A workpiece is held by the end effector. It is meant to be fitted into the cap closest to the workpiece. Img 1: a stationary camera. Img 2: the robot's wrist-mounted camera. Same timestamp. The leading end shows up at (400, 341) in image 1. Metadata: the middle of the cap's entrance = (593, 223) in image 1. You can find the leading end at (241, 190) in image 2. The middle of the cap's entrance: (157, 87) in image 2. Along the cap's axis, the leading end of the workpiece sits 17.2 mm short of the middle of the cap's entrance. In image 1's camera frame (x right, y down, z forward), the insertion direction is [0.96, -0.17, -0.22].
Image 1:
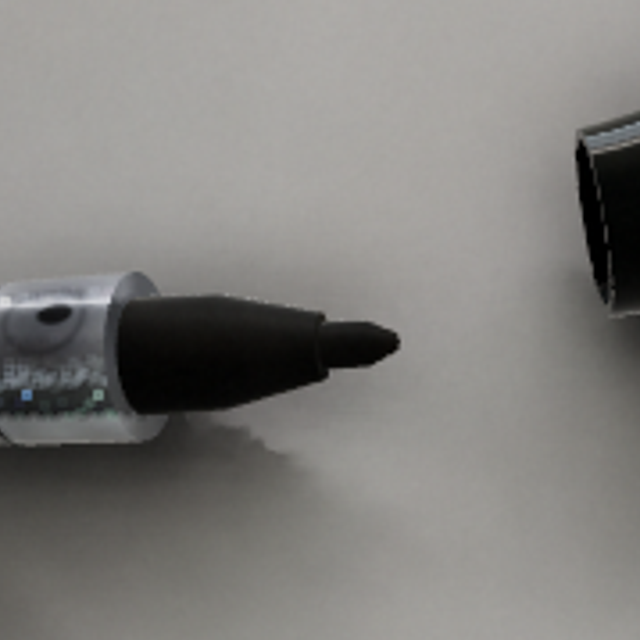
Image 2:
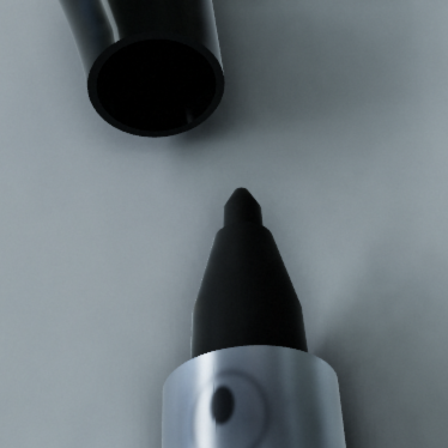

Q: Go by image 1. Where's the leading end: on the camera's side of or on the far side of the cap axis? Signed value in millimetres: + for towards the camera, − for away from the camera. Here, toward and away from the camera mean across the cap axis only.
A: 1.9
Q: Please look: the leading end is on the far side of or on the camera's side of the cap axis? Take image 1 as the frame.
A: Camera's side
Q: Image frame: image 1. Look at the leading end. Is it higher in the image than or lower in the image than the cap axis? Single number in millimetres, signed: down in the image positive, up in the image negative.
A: 6.7
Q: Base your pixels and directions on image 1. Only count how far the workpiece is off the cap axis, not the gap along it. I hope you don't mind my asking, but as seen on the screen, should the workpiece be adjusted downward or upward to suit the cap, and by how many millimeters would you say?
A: Upward, 6.7 mm
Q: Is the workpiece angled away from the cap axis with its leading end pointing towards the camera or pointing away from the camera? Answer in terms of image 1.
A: Towards
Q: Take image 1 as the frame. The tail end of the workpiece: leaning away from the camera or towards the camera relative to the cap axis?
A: Away
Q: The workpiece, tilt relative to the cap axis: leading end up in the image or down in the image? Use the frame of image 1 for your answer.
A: Down
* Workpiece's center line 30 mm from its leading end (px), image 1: (81, 360)
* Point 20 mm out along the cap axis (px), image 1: (357, 271)
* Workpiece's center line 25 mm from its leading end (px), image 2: (252, 402)
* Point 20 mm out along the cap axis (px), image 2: (178, 218)
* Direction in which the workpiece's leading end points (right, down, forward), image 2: [-0.10, -0.82, 0.57]
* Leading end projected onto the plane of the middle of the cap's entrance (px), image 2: (216, 82)
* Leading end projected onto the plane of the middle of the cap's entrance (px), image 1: (609, 303)
